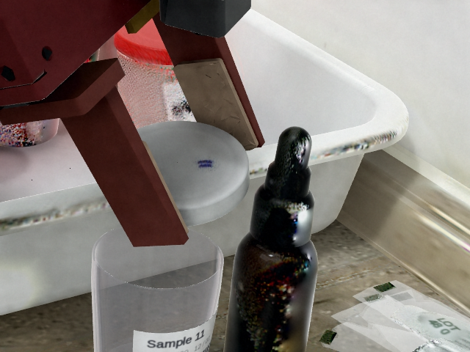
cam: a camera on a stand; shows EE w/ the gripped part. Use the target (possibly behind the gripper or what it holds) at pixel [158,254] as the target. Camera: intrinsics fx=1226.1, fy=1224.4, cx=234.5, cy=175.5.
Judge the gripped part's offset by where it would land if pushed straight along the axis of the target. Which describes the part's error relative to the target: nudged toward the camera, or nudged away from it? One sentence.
It's nudged away from the camera.
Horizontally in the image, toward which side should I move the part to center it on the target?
The left.
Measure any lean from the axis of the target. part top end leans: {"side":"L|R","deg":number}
{"side":"L","deg":6}
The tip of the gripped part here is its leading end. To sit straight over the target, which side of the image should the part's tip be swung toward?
Left
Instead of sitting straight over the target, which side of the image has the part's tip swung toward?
Right
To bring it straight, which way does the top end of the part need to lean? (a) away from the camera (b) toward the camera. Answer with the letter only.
a
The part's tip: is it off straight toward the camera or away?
Away, by 12°.
